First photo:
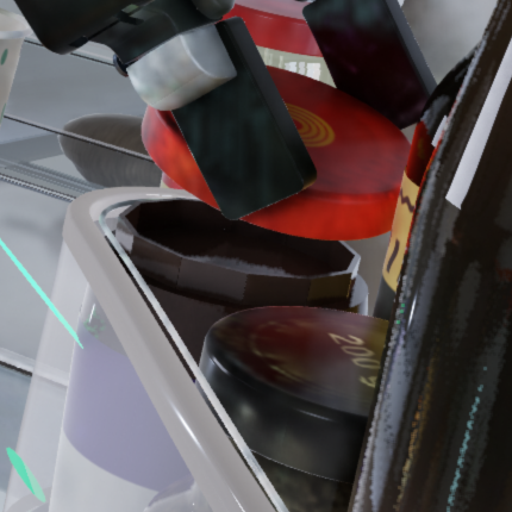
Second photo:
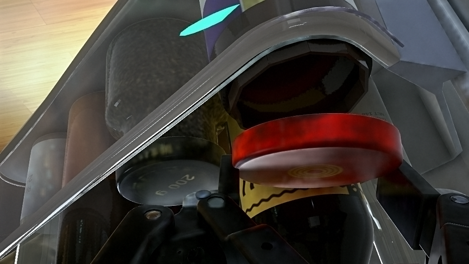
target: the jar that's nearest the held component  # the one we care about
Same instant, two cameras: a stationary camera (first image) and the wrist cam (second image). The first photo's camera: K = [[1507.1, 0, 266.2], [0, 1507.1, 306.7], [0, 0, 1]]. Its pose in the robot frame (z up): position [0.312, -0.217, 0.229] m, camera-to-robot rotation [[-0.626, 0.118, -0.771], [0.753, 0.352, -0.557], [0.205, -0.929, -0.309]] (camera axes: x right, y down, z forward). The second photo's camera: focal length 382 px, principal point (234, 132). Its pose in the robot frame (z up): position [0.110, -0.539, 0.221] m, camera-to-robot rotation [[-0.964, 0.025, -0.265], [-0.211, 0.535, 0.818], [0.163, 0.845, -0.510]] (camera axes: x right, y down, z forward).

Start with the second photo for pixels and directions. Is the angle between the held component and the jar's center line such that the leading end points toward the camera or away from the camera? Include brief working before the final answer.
If it were straight, the held component would be seen about 64° from end-on
It's seen about 72° from end-on
Its back end leans 72 - 64 = 8° away from the camera, so its leading end points toward the camera
=> toward
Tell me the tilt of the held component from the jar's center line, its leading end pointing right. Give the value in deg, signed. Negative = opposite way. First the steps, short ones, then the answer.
Leading end at (312, 144)
10 mm back along its center line: (314, 169)
If it were straight, that would be at (319, 167)
The difference has a component of 5.4 px left
At about 2.64 px/mm, that's 5.4 / 2.64 = 2.0 mm
Its back end leans asin(2.0 / 10) = 12° that way, so its leading end points right
=> +12
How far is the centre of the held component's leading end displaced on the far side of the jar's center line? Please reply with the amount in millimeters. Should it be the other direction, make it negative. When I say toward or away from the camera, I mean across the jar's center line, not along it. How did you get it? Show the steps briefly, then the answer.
The second photo: leading end at (312, 144), jar at (300, 101)
The first photo: leading end at (275, 165), jar at (241, 234)
Let g be the gap along the axis, d the offset away from the second photo's camera, and s the offset to the right in the second photo
s ≈ -0.4 mm
In the second photo it looks 17.7 mm out along the axis: 0.84 g + 0.54 d = 17.7
In the first photo it looks 4.3 mm across the axis (right is positive): 0.99 d + 0.12 s = 4.3
Solving: g = 18.2 mm, d = 4.4 mm
=> +4.4
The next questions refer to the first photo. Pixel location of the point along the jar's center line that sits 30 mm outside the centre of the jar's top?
(268, 110)
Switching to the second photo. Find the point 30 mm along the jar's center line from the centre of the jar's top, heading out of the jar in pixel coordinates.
(320, 166)
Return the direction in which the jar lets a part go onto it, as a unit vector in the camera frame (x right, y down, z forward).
[-0.16, -0.84, 0.51]
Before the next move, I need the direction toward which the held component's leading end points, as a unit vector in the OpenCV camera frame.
[0.00, -0.94, 0.35]
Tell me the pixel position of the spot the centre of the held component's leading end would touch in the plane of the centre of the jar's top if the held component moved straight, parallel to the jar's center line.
(301, 107)
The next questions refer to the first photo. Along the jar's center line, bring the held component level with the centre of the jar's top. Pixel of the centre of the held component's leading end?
(259, 239)
